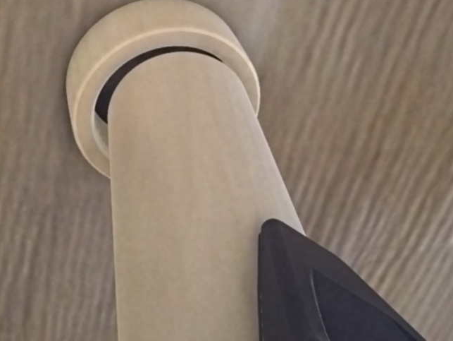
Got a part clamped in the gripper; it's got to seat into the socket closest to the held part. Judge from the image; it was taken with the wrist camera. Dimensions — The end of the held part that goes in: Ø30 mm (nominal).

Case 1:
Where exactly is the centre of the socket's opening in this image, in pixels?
(170, 114)

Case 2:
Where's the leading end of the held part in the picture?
(179, 115)

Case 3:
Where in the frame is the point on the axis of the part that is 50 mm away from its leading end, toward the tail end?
(217, 289)

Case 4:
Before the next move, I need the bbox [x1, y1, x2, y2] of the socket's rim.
[93, 46, 243, 175]

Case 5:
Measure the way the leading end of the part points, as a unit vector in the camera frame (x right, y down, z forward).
[-0.14, -0.45, 0.88]

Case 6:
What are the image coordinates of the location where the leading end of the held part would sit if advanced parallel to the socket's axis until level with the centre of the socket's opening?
(174, 104)

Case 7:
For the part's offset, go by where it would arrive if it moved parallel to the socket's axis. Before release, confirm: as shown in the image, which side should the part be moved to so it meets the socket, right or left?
Left

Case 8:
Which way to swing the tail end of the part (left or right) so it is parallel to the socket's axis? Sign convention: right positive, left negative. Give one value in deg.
4.9

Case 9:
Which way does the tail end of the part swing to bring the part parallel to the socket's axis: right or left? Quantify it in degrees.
Right, 4.9°

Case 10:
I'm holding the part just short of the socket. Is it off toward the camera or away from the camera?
It's off toward the camera.

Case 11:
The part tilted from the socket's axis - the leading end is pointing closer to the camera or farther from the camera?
Farther

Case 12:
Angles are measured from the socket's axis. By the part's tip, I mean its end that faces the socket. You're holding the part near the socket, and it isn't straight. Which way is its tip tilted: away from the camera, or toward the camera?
away
